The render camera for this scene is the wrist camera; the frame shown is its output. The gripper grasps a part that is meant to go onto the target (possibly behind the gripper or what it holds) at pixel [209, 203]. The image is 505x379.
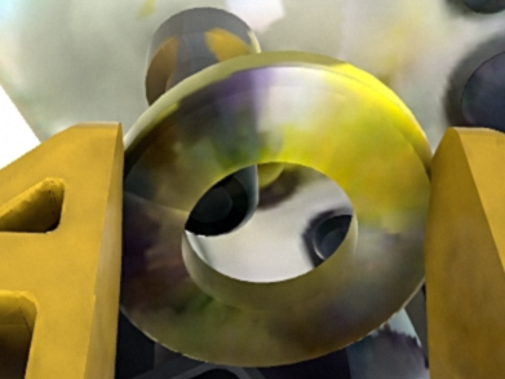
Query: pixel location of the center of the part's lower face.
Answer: [264, 209]
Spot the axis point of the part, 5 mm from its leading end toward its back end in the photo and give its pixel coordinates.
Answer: [267, 236]
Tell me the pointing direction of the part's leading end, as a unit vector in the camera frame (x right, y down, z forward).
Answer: [-0.04, -0.53, 0.85]
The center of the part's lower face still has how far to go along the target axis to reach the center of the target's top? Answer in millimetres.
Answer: 4.1 mm
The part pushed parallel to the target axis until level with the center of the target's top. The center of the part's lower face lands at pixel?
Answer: [262, 186]
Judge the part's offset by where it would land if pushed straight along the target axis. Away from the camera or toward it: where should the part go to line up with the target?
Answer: Away from it
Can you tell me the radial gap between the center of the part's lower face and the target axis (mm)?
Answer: 6.1 mm
